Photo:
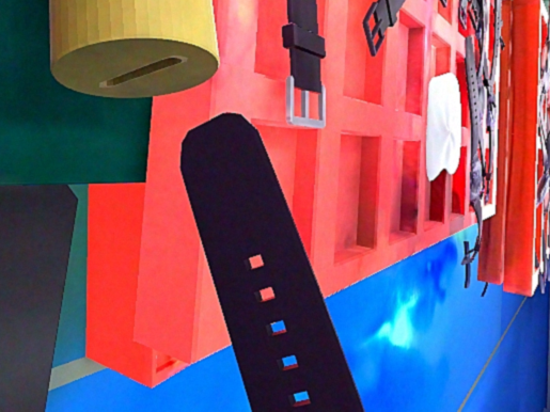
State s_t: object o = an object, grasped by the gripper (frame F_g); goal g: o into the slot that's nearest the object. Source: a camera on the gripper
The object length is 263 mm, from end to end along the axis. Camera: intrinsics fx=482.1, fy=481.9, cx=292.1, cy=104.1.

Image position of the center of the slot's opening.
(139, 72)

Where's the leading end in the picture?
(208, 122)

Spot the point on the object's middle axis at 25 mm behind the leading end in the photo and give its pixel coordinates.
(246, 236)

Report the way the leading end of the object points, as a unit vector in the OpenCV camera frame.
[-0.35, -0.91, 0.25]

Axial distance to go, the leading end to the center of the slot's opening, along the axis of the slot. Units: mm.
15.6 mm

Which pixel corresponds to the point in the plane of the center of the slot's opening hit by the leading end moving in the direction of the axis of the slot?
(200, 54)

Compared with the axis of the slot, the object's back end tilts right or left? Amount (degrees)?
11.3 deg right

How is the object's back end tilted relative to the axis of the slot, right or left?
right

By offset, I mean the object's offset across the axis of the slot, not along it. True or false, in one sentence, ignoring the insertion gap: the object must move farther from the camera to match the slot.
True, it must move farther from the camera.

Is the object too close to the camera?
Yes.

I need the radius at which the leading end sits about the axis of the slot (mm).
15.8
